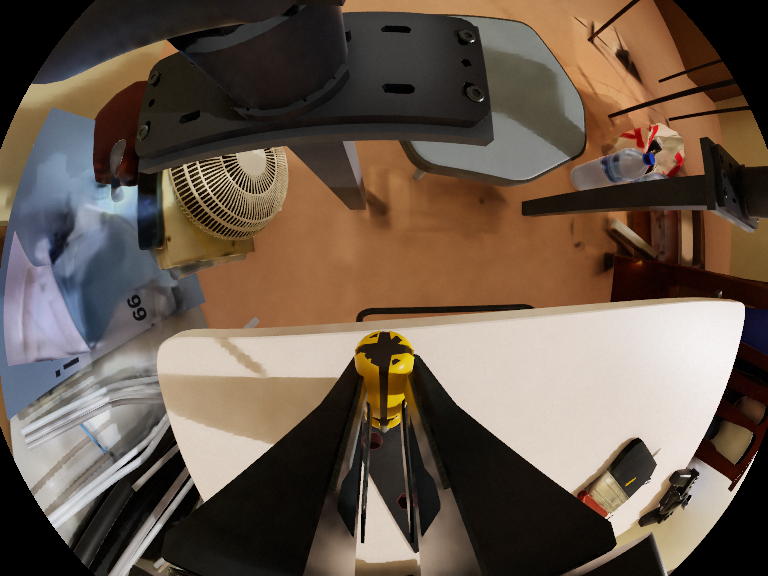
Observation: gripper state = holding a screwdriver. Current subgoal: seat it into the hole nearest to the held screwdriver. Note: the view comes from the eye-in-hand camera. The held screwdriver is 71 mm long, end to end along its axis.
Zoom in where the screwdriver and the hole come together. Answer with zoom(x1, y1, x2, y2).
zoom(330, 380, 430, 480)
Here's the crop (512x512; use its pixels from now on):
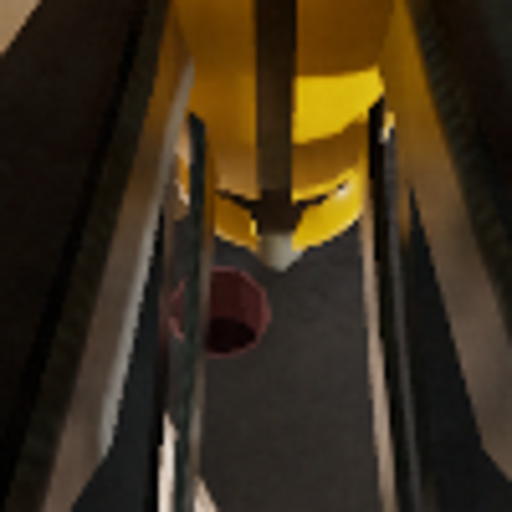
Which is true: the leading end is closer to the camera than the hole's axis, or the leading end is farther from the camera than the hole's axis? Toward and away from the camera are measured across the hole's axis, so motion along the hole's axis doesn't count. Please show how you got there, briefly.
Leading end at [277, 254], hole at [219, 311]
Gap along the axis ≈ 1.7 mm
Pushed straight in, it lands at [277, 260]
Its miss has a component of 49.2 px farther from the camera
Scale that way ≈ 9.4 px/mm
Offset = 49.2 / 9.4 = 5.2 mm
=> Farther
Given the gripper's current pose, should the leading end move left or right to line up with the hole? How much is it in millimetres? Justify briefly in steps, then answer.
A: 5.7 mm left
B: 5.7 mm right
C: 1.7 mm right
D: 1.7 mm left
Leading end at [277, 254], hole at [219, 311]
Gap along the axis ≈ 1.7 mm
Pushed straight in, it lands at [277, 260]
Its miss has a component of 59.7 px right
Scale that way ≈ 10.42 px/mm
Offset = 59.7 / 10.42 = 5.7 mm
=> A
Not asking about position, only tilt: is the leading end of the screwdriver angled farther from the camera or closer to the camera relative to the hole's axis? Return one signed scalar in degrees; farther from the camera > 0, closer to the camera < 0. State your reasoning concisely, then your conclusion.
If it were straight, the screwdriver would be seen about 20° from end-on
It's seen about 18° from end-on
Its rear end leans 20 - 18 = 2° closer to the camera, so its leading end points farther from the camera
=> 2
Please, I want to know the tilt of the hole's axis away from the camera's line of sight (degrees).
18 deg
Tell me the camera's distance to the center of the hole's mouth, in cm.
14.4 cm
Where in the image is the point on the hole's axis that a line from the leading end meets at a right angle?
[219, 306]
